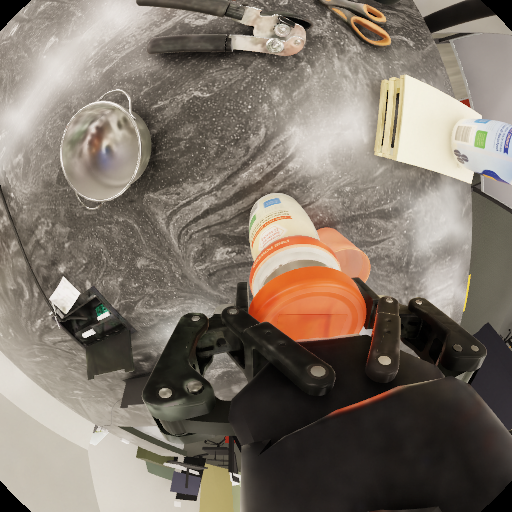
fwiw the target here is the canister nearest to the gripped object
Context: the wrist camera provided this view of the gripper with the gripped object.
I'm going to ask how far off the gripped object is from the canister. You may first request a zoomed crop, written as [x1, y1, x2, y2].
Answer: [190, 200, 380, 390]
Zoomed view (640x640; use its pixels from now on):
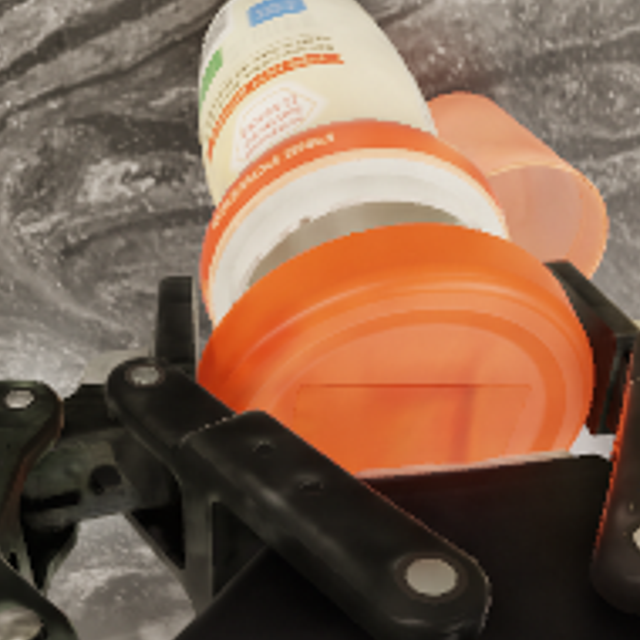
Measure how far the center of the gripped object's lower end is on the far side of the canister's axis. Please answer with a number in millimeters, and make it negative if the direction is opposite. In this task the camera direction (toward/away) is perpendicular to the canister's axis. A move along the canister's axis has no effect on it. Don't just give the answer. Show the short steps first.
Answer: Leading end at (391, 389), canister at (372, 317)
Gap along the axis ≈ 31.2 mm
Pushed straight on, it lands at (361, 291)
Its miss has a component of 27.6 px towards the camera
Scale that way ≈ 3.44 px/mm
Offset = 27.6 / 3.44 = 8.0 mm
Answer: -8.0
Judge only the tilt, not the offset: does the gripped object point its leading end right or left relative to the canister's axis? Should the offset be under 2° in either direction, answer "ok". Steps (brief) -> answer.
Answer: Leading end at (391, 389)
10 mm back along its center line: (401, 426)
If it were straight, that would be at (402, 427)
The difference has a component of 0.6 px left
At about 5.56 px/mm, that's 0.6 / 5.56 = 0.1 mm
Its tail end leans asin(0.1 / 10) = 1° that way, so its leading end points right
Answer: ok
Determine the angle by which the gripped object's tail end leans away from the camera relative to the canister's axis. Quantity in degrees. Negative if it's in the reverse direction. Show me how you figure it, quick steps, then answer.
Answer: Leading end at (391, 389)
10 mm back along its center line: (401, 426)
If it were straight, that would be at (402, 427)
The difference has a component of 0.4 px towards the camera
At about 3.59 px/mm, that's 0.4 / 3.59 = 0.1 mm
Its tail end leans asin(0.1 / 10) = 1° that way, so its leading end points away from the camera
Answer: -1
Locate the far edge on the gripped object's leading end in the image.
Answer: (423, 500)
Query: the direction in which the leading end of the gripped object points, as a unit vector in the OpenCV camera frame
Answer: [-0.03, -0.48, 0.87]
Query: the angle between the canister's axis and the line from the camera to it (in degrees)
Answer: 41°
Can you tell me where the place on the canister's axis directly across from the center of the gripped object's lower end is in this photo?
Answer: (402, 415)
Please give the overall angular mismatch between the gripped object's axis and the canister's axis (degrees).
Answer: 1°
